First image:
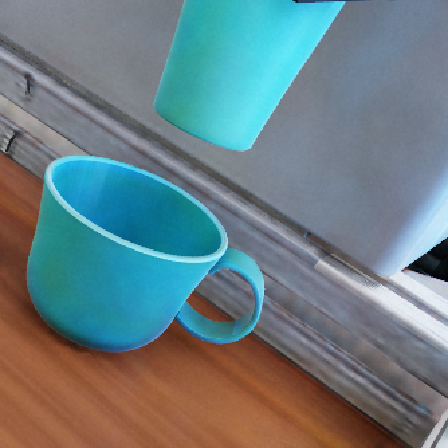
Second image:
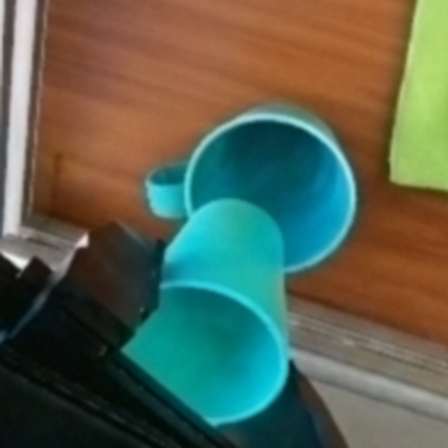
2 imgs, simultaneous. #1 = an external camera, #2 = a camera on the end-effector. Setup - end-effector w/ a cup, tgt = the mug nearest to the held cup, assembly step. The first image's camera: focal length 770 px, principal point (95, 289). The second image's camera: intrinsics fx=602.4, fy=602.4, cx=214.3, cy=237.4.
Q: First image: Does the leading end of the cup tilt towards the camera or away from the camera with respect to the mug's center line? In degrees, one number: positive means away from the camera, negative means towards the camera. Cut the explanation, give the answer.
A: -3
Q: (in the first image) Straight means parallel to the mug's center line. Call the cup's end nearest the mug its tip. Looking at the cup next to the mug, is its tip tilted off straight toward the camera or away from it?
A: Its tip is tilted off toward the camera.
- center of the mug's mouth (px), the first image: (138, 203)
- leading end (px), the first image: (200, 127)
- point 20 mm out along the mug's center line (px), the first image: (165, 143)
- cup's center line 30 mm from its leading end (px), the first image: (248, 23)
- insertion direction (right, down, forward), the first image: [-0.36, 0.80, 0.49]
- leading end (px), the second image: (233, 242)
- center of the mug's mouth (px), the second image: (267, 199)
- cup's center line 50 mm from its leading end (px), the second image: (199, 349)
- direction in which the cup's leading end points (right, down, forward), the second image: [0.19, -0.49, 0.85]
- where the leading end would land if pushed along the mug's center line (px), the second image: (247, 205)
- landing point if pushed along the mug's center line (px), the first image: (161, 211)
